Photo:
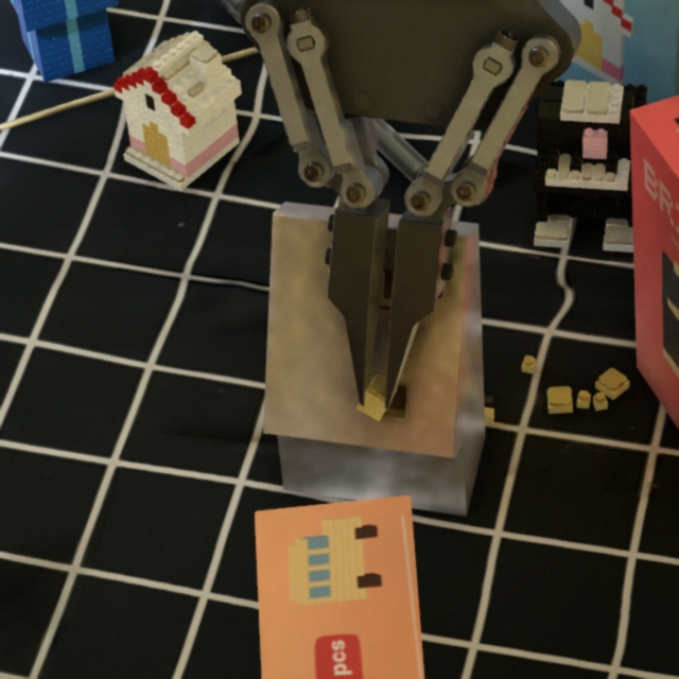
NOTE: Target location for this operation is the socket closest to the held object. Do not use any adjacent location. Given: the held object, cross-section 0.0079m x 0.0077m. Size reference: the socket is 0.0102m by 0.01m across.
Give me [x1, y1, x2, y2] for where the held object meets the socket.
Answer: [330, 320, 440, 430]
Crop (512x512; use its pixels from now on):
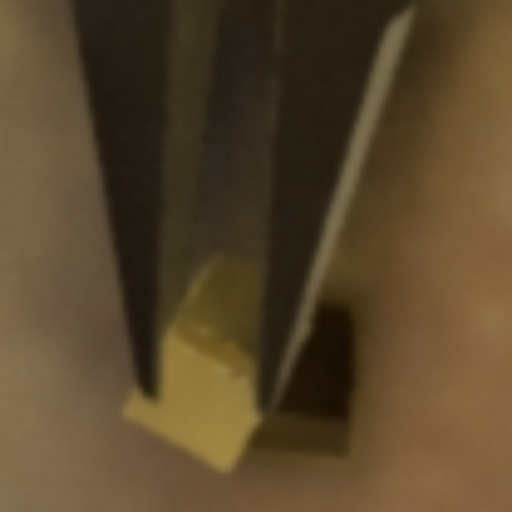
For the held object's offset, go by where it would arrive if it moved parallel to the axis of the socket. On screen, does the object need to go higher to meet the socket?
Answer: No
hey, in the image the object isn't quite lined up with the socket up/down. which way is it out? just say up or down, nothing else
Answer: up
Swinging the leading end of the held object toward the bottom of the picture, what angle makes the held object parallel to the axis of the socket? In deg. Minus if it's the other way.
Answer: +5
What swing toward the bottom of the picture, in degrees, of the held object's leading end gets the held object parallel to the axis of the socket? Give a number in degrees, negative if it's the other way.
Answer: +5
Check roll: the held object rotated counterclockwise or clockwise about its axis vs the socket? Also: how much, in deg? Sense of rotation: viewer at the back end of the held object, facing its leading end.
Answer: Clockwise, 24°
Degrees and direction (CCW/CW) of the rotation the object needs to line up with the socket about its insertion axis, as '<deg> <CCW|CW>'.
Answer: 24 CCW
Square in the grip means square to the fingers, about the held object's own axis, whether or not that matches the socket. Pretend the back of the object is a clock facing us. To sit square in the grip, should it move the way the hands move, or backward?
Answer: It should move backward, 22°.
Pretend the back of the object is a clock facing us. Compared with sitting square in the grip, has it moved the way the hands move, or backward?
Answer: It has moved the way the hands move, 22°.
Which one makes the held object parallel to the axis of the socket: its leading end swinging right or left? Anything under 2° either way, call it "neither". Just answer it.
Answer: neither
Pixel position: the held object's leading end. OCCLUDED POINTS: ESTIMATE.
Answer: [243, 322]
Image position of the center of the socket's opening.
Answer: [276, 373]
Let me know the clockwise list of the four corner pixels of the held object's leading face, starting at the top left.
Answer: [217, 243], [323, 303], [270, 400], [164, 341]
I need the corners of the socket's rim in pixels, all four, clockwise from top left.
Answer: [203, 287], [357, 306], [348, 459], [195, 439]
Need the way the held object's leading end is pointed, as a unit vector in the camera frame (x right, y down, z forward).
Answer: [0.24, -0.37, 0.90]
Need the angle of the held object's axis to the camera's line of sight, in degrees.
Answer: 27°
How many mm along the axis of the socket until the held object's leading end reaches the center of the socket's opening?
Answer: 1 mm
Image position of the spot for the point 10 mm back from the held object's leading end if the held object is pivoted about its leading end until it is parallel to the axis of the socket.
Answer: [208, 371]
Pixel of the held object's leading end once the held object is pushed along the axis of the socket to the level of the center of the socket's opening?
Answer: [248, 315]
